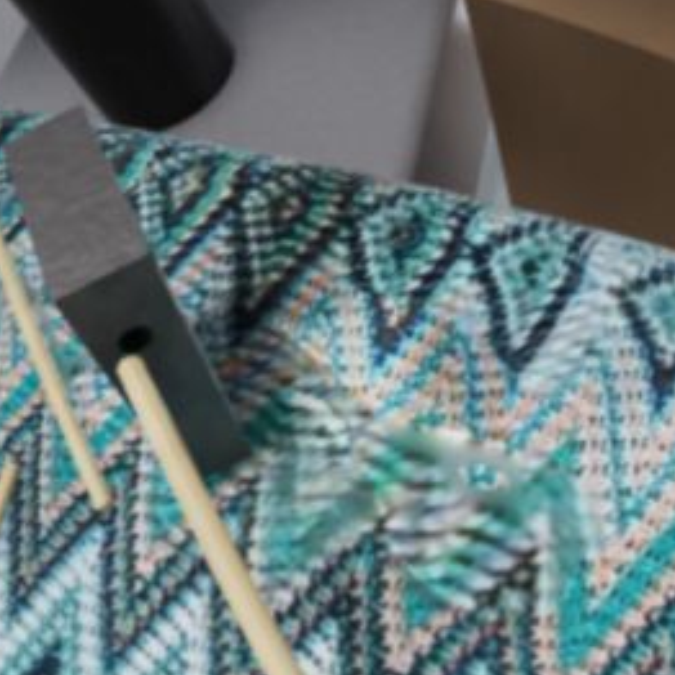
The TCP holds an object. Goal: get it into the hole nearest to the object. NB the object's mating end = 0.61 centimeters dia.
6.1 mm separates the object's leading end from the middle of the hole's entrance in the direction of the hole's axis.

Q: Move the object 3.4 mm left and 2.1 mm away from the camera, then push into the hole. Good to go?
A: Not yet. That move goes the wrong way. Swing the object's back end 2 degrees left and 10 degrees toward the camera, pivoting on its leading end. Shift the object 3.4 mm right and 2.1 mm away from the camera. Then push it straight in.
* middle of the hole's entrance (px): [135, 340]
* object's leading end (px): [127, 361]
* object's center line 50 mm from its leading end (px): [228, 567]
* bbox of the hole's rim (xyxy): [117, 327, 153, 352]
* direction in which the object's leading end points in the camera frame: [-0.47, -0.83, 0.30]
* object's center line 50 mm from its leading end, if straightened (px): [213, 561]
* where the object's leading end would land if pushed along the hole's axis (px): [119, 340]
